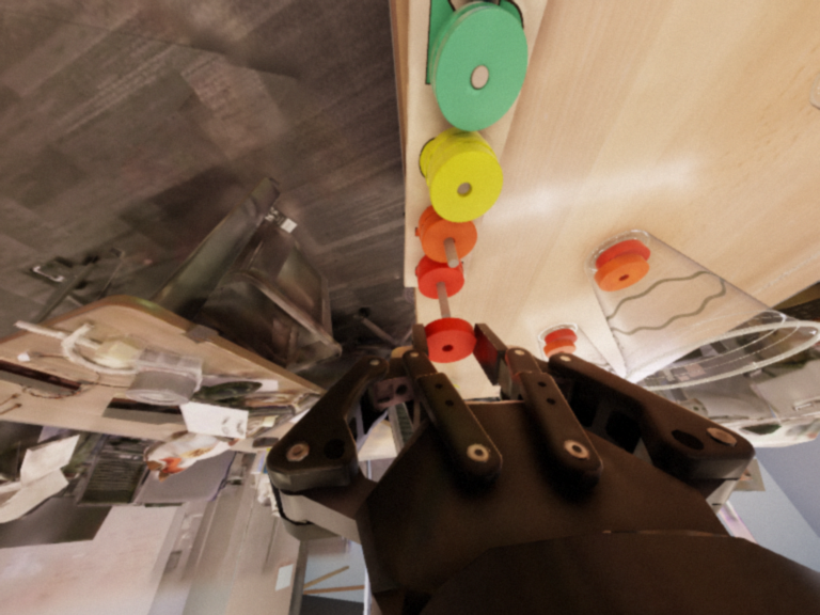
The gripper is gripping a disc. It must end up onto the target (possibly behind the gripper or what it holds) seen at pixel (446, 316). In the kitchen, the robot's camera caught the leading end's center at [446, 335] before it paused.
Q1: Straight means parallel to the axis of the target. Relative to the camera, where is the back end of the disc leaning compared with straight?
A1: Toward the camera
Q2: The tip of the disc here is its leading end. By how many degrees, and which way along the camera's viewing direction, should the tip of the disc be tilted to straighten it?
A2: 7° toward the camera
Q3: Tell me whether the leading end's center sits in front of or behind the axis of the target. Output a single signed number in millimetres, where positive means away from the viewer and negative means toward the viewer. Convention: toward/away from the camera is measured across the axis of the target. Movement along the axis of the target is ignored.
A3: -2.3
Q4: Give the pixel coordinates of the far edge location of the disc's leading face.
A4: [449, 350]
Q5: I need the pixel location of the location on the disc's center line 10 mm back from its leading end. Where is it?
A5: [448, 347]
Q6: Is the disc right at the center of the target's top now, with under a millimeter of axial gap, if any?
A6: no
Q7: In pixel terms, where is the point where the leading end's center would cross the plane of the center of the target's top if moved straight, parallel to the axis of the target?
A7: [442, 315]
